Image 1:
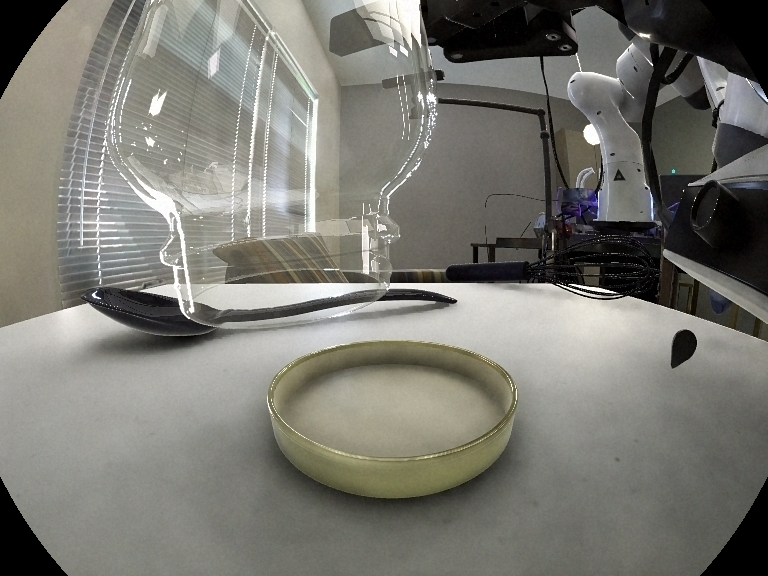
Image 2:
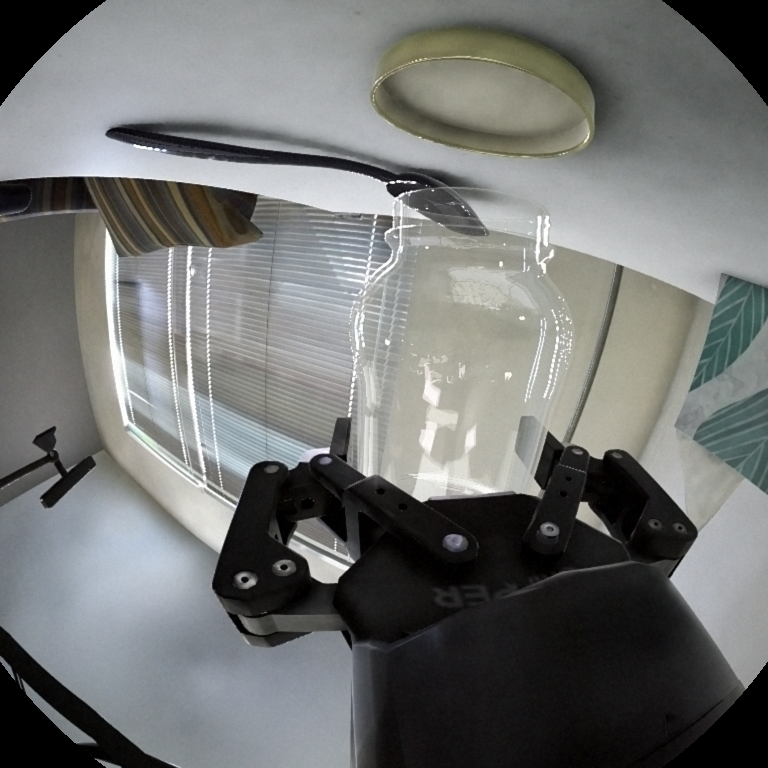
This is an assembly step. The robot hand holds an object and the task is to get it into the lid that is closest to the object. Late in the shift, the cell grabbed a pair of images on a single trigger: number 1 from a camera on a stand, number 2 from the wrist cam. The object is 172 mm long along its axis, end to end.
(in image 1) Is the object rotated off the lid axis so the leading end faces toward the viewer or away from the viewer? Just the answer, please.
away
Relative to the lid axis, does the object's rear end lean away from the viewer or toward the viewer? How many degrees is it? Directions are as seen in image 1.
toward, 6°
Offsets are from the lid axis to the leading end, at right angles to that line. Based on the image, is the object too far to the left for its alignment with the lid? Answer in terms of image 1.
Yes
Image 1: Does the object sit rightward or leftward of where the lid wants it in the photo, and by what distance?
Leftward, 28.2 mm
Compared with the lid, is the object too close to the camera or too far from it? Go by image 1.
Too far
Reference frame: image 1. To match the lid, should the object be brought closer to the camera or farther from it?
Closer
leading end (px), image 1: (284, 290)
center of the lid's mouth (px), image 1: (392, 379)
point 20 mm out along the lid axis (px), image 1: (392, 306)
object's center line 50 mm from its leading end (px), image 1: (277, 110)
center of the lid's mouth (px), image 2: (481, 118)
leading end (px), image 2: (472, 205)
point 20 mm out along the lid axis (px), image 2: (473, 176)
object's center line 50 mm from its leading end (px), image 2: (463, 333)
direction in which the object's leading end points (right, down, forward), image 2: [0.04, -0.94, -0.35]
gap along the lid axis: 23.3 mm
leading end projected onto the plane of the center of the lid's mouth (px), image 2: (479, 151)
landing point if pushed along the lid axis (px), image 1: (291, 367)
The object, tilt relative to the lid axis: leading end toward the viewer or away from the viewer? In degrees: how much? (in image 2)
away, 1°
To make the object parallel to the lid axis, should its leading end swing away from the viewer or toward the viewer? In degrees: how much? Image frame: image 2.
toward, 1°
